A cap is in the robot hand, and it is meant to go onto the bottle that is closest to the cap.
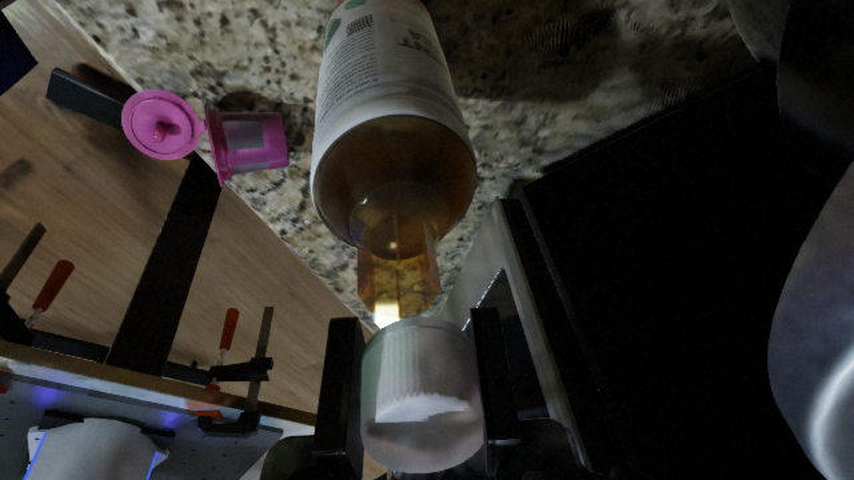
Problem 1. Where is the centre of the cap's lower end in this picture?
(418, 357)

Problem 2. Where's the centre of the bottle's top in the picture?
(399, 292)

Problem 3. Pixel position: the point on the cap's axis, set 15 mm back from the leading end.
(423, 404)

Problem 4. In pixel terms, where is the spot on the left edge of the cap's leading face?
(361, 364)

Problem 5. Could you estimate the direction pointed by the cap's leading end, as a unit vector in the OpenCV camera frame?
[-0.10, -0.57, 0.82]

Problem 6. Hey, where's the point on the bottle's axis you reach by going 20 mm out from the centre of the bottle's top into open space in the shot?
(404, 346)

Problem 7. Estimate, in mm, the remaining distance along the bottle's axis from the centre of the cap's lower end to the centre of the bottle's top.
25 mm

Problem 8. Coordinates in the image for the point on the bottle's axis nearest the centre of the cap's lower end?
(406, 360)

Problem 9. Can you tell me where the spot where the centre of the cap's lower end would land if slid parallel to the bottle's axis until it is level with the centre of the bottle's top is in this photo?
(410, 289)

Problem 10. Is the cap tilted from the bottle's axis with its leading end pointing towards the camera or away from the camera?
away

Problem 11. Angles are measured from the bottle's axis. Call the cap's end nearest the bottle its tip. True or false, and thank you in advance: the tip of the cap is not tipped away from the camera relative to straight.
False

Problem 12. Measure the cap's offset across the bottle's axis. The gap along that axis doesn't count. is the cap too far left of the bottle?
no
